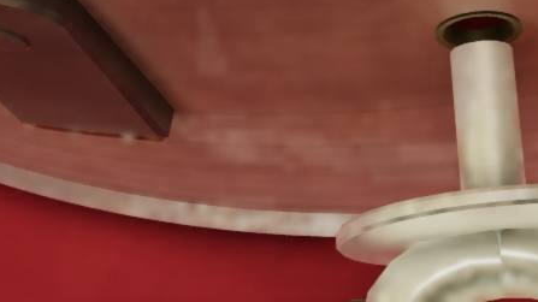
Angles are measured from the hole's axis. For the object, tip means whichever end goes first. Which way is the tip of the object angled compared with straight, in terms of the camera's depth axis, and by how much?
Toward the camera, 5°
